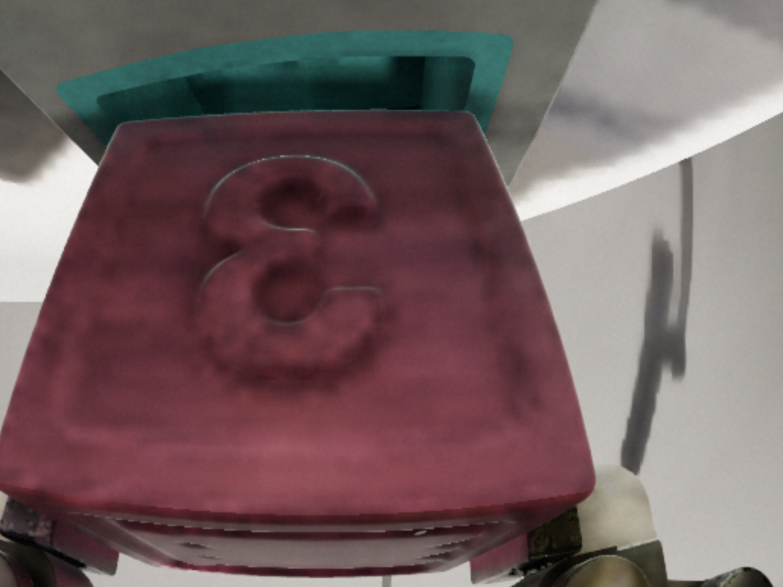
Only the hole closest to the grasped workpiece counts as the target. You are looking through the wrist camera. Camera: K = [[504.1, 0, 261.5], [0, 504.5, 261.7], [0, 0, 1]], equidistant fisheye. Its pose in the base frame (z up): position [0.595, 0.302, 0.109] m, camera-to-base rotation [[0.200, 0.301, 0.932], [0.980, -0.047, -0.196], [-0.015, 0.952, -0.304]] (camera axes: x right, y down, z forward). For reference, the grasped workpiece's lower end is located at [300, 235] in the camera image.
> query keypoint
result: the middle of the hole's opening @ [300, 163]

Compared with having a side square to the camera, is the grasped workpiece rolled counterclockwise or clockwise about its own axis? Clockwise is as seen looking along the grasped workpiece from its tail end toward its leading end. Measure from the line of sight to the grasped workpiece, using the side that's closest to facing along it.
Counterclockwise
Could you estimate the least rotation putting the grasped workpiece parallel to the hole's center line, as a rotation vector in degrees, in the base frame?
[2, 23, 0]
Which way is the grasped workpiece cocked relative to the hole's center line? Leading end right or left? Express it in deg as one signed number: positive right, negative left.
0.7
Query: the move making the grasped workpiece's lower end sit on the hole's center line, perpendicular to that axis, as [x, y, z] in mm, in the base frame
[0.2, 0.2, 0.0]
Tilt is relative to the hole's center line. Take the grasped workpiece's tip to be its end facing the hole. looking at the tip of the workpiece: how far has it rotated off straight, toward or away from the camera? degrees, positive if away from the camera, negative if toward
+22.8°
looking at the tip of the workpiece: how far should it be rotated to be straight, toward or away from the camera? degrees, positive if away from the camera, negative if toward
-22.8°
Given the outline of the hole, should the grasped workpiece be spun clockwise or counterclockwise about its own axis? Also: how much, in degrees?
Counterclockwise, 5.6°
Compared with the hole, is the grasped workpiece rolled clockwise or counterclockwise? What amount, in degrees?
Clockwise, 5.6°
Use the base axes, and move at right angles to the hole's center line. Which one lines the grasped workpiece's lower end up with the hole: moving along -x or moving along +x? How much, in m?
+x, 0.0002 m
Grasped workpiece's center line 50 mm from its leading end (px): [294, 533]
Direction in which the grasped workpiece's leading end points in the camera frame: [0.06, -0.76, 0.65]
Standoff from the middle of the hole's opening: 0.0144 m
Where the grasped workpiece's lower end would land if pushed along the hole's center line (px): [299, 163]
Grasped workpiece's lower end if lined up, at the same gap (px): [301, 235]
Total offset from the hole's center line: 0.0003 m
